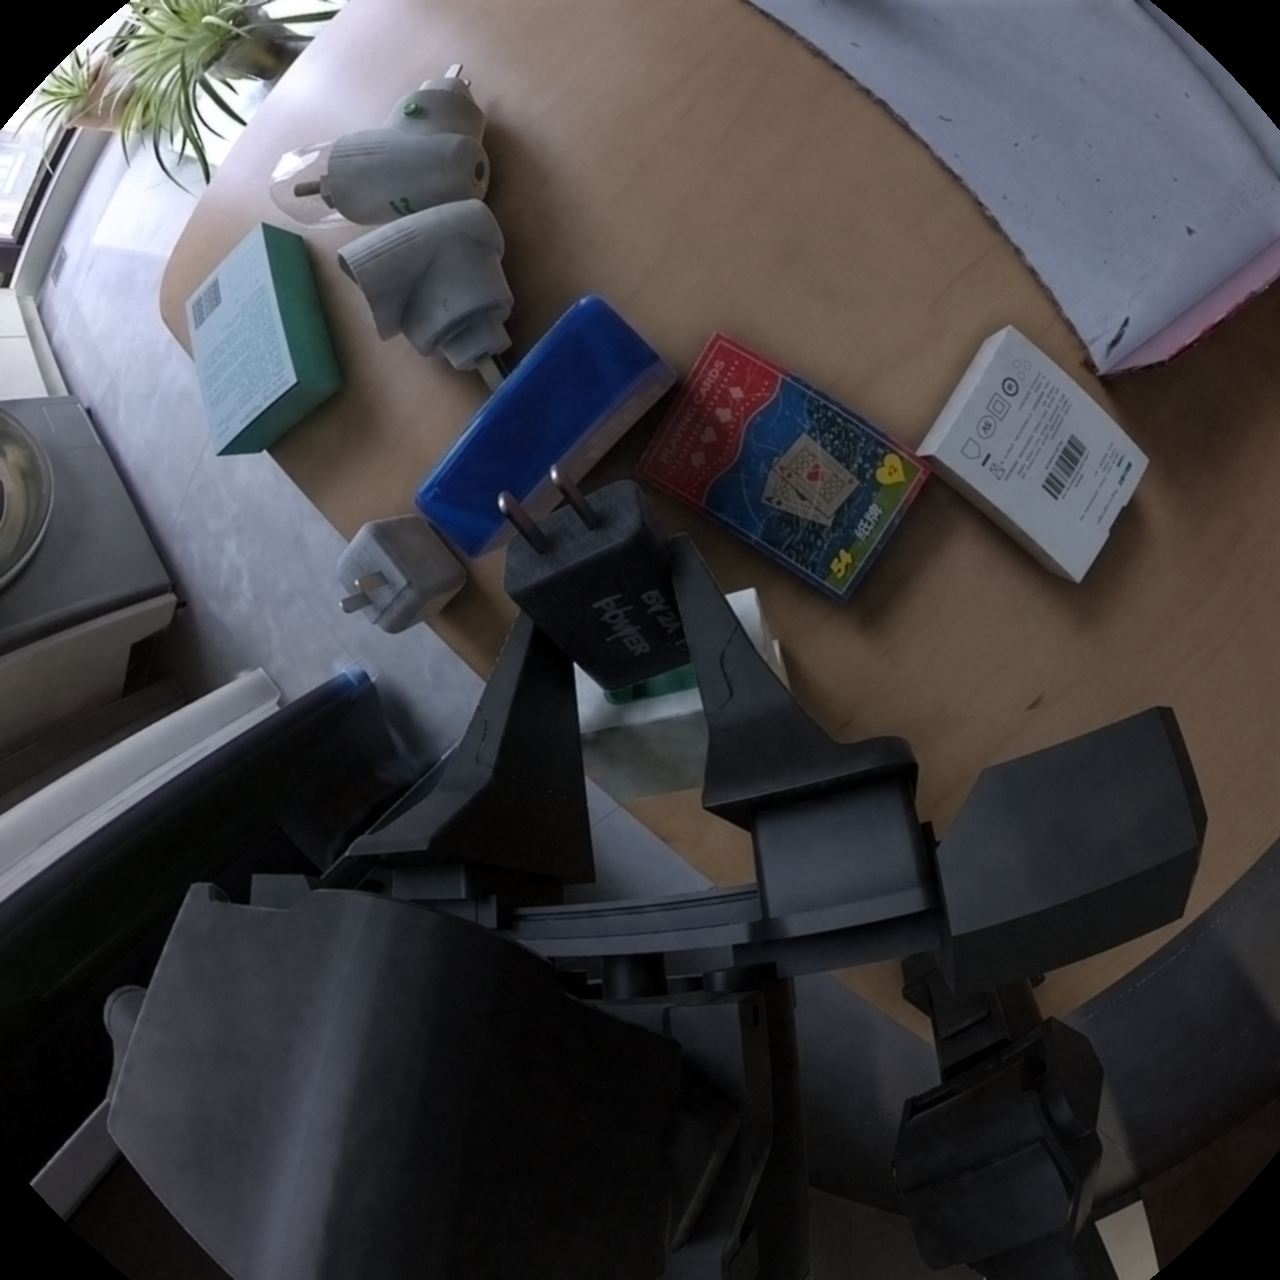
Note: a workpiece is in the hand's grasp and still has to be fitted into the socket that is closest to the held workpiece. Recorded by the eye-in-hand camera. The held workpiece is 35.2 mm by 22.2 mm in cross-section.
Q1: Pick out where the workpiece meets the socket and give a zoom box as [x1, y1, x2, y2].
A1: [420, 340, 880, 800]
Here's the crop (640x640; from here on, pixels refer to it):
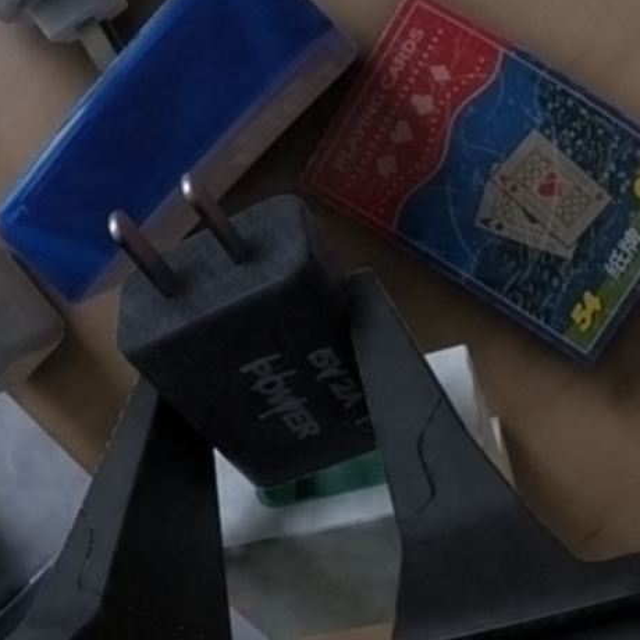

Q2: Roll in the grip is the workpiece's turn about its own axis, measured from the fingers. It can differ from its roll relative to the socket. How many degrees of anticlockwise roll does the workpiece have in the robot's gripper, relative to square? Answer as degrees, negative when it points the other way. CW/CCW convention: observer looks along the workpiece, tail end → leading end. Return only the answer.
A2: 5

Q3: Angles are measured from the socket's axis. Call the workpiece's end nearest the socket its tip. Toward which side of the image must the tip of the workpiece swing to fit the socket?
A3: Left

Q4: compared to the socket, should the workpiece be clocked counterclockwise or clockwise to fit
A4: clockwise

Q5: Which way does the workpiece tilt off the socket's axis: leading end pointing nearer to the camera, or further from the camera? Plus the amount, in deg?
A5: Further, 6 degrees

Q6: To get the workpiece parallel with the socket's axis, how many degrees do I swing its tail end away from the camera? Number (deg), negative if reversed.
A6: 6

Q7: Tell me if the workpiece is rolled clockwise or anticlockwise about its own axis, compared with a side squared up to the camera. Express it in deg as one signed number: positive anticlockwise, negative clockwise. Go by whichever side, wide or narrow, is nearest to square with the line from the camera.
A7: -23

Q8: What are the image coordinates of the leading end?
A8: [327, 424]

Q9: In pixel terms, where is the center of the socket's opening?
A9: [347, 443]

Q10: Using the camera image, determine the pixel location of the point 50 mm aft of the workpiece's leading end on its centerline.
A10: [189, 249]

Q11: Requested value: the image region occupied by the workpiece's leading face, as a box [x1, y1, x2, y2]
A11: [248, 360, 416, 491]

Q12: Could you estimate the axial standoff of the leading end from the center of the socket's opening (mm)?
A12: 7.2 mm

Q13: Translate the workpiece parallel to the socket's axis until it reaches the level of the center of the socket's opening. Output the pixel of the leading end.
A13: [340, 448]

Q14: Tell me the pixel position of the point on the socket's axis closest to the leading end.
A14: [335, 419]

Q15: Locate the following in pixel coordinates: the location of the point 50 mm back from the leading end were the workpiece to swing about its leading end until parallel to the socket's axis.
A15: [215, 215]
